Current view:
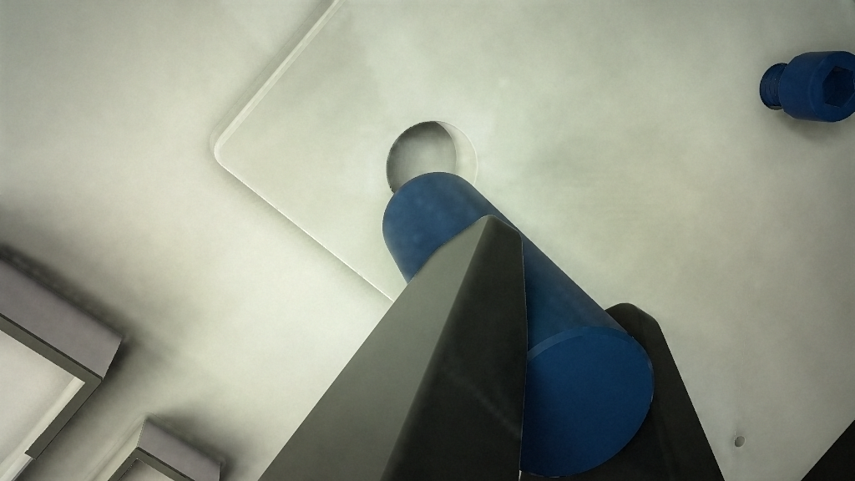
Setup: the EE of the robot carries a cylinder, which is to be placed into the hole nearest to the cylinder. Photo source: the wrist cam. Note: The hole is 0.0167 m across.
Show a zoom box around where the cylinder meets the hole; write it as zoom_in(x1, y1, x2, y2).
zoom_in(270, 0, 700, 430)
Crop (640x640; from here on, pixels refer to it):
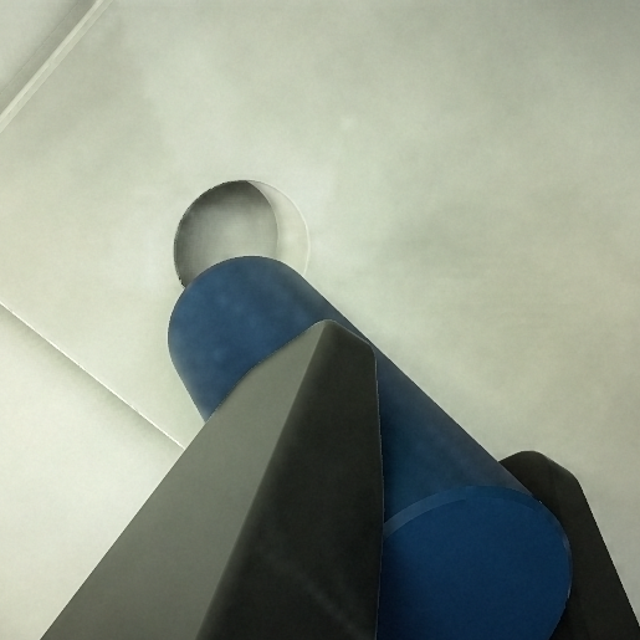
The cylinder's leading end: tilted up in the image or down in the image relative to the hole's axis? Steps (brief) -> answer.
Leading end at (243, 330)
30 mm back along its center line: (346, 463)
If it were straight, that would be at (340, 410)
The difference has a component of 54.9 px down in the image
At about 12.53 px/mm, that's 54.9 / 12.53 = 4.4 mm
Its rear end leans asin(4.4 / 30) = 8° that way, so its leading end points up in the image
Answer: up
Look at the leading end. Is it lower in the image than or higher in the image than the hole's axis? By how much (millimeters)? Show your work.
Leading end at (243, 330), hole at (242, 250)
Gap along the axis ≈ 21.7 mm
Pushed straight in, it lands at (200, 294)
Its miss has a component of 42.2 px down in the image
Scale that way ≈ 8.13 px/mm
Offset = 42.2 / 8.13 = 5.2 mm
Answer: 5.2 mm lower
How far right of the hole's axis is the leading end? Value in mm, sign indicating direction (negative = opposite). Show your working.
Leading end at (243, 330), hole at (242, 250)
Gap along the axis ≈ 21.7 mm
Pushed straight in, it lands at (200, 294)
Its miss has a component of 42.3 px left
Scale that way ≈ 8.0 px/mm
Offset = 42.3 / 8.0 = 5.3 mm
Answer: -5.3
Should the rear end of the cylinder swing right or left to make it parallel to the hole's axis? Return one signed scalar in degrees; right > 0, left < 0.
-1
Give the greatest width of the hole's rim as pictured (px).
138
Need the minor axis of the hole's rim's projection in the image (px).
132
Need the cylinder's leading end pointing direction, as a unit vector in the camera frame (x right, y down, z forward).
[-0.26, -0.37, 0.89]
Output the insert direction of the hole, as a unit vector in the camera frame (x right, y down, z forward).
[-0.24, -0.23, 0.94]
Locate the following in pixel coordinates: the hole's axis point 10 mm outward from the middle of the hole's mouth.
(263, 261)
